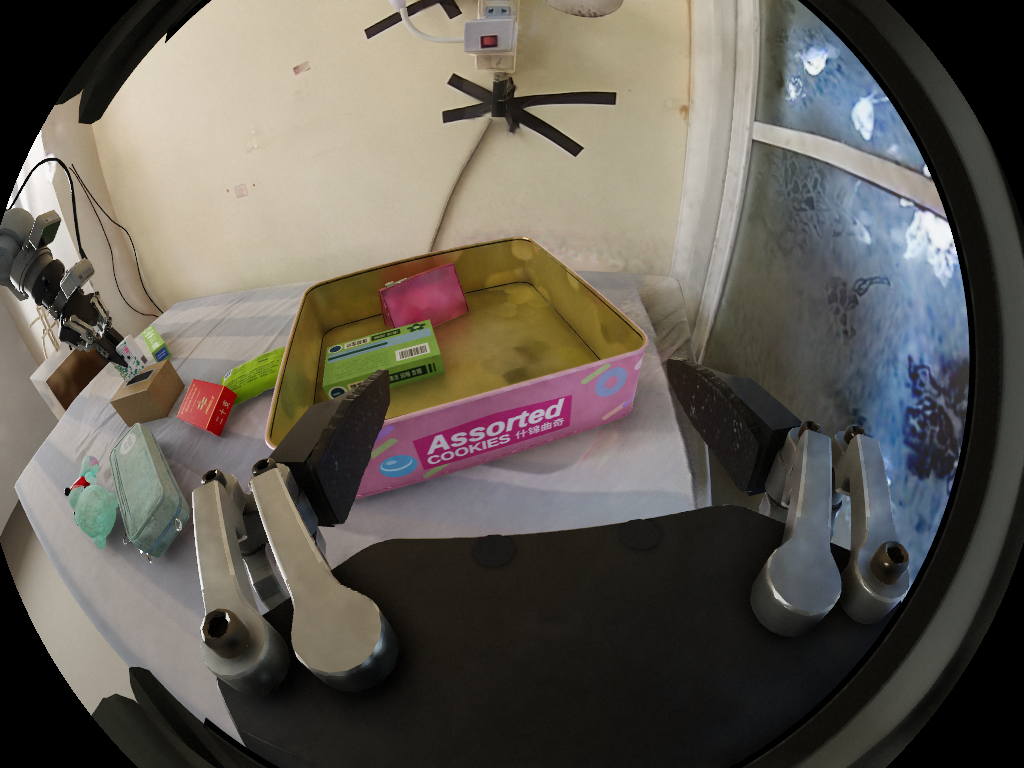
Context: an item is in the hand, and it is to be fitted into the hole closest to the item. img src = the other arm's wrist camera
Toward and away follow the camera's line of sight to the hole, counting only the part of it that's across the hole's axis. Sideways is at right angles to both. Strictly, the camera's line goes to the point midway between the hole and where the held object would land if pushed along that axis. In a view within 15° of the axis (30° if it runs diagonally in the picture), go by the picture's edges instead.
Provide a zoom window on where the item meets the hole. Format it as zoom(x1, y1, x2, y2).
zoom(100, 310, 200, 410)
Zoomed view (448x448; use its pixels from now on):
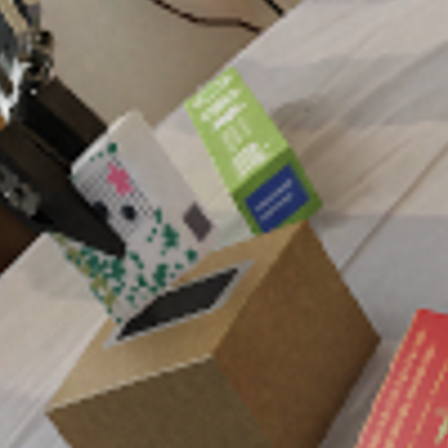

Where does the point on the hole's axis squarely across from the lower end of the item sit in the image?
(162, 284)

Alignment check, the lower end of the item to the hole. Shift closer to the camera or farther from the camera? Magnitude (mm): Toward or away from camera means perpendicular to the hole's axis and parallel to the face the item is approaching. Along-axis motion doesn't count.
Can't tell exactly from this view: somewhere between 8.0 mm closer and 13.0 mm farther. I'd look again from closer, or from another side.

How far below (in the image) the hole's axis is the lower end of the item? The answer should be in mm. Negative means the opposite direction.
-2.9

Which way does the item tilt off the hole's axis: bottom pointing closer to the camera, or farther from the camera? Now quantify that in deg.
closer, 9°

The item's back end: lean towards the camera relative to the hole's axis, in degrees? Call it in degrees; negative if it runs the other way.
-9

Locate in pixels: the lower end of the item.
(170, 281)

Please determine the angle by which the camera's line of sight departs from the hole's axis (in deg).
73°

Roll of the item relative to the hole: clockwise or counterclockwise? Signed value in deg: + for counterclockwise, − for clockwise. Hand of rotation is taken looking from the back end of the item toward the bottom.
5

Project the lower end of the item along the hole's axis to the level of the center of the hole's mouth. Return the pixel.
(183, 301)

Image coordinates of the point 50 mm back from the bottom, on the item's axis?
(80, 160)

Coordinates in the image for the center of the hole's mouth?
(175, 304)
